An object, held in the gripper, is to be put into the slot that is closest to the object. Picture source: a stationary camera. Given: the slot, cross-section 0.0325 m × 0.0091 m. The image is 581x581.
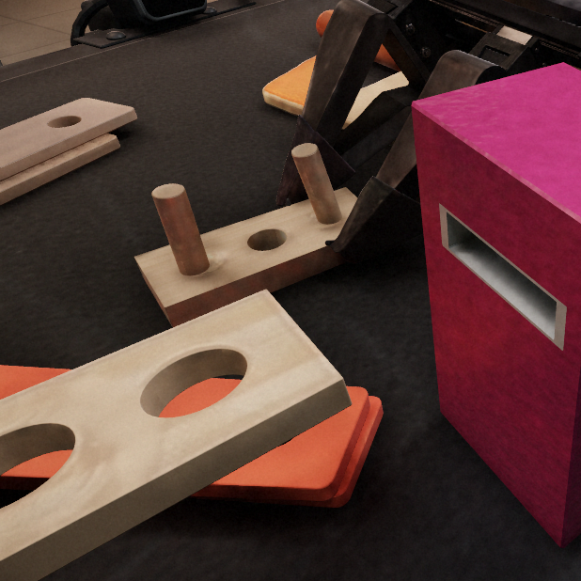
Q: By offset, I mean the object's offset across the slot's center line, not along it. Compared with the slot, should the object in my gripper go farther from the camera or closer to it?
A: It should go farther from the camera.

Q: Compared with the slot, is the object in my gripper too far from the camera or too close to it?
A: It's too close to the camera.

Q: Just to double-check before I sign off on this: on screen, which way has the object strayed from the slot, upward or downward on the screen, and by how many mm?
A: Upward, 3.1 mm

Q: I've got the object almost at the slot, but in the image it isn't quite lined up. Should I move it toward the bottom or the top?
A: bottom

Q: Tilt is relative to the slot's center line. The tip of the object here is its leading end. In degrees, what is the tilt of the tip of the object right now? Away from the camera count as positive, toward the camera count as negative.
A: -2°

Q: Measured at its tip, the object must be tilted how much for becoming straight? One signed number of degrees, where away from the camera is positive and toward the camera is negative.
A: +2°

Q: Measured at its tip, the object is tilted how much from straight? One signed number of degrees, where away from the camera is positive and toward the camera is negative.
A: -2°
